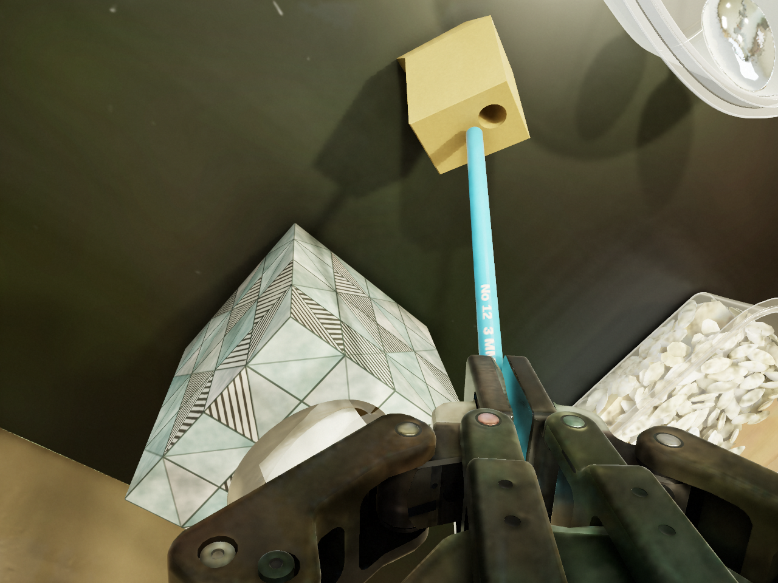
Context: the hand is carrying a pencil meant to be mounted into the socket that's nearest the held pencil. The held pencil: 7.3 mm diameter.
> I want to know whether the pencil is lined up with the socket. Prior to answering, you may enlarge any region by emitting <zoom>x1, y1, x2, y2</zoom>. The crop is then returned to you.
<zoom>430, 80, 530, 180</zoom>
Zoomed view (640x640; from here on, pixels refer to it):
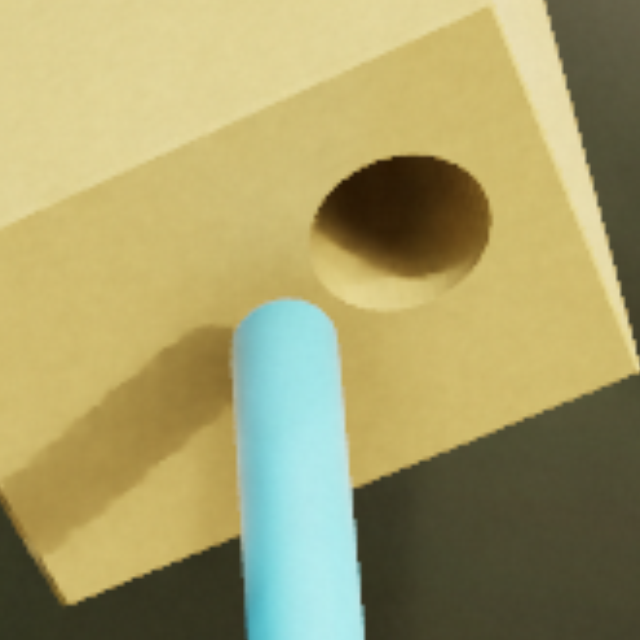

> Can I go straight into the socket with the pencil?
Not yet. Swing the pencil's rear end 3° right, pivoting on its leading end. Move the pencil 8.9 mm right and 3.4 mm towards the camera. Then guide it straight in.
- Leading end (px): x=283, y=336
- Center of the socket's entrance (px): x=399, y=234
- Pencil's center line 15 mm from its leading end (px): x=293, y=477
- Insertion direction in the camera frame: [-0.01, -0.80, 0.60]
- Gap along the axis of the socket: 3.3 mm
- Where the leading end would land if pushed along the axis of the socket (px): x=278, y=306
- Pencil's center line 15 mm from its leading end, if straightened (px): x=307, y=478
